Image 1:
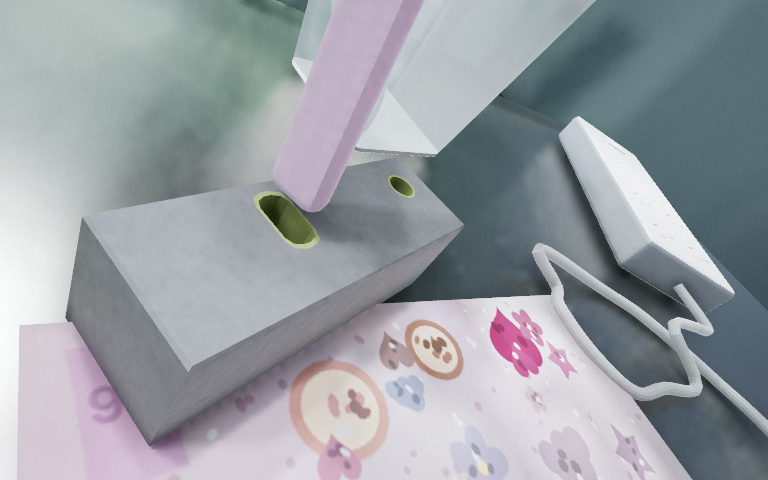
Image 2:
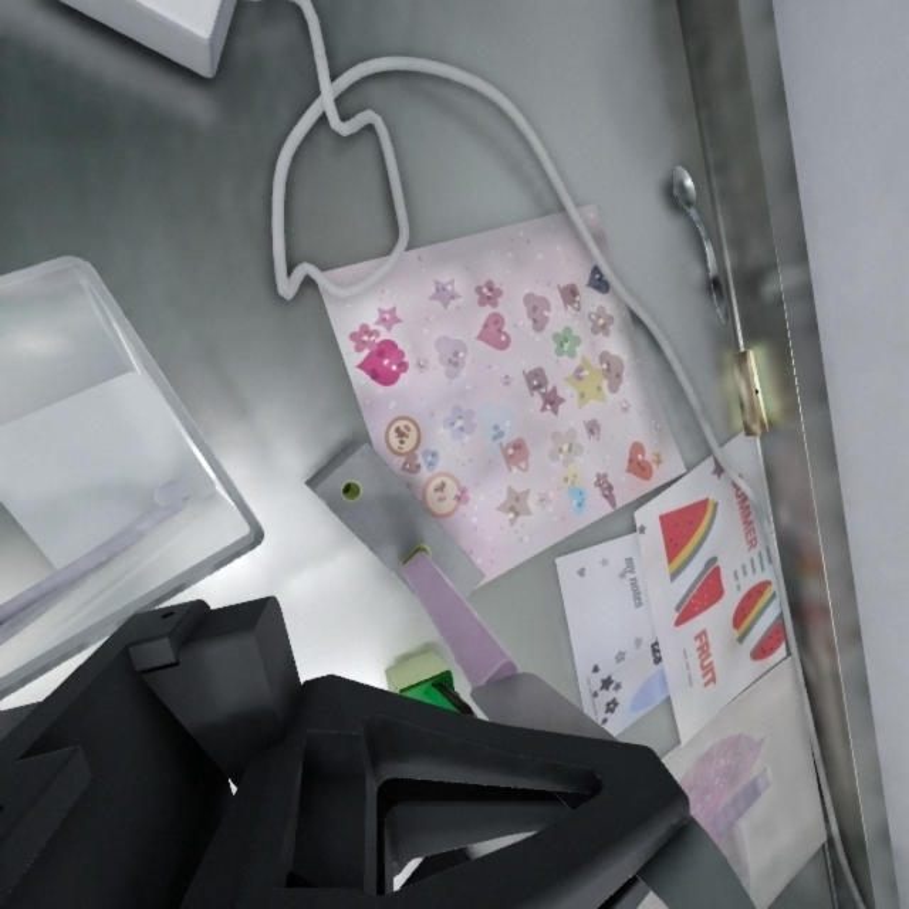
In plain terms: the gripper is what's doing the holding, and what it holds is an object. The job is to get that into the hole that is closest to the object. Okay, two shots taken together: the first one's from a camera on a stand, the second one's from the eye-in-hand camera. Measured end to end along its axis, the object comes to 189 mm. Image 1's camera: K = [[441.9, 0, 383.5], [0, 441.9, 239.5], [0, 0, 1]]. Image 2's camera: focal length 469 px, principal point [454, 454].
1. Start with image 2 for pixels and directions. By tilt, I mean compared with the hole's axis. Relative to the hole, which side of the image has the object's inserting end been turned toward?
Right
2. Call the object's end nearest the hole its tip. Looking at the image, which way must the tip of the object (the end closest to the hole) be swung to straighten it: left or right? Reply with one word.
left
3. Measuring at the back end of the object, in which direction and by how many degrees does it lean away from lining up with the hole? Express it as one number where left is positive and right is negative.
+7°
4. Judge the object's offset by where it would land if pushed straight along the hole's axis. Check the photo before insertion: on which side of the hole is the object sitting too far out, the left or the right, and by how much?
The left, 2.8 mm
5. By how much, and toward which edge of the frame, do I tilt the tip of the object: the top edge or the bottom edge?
4° toward the bottom edge
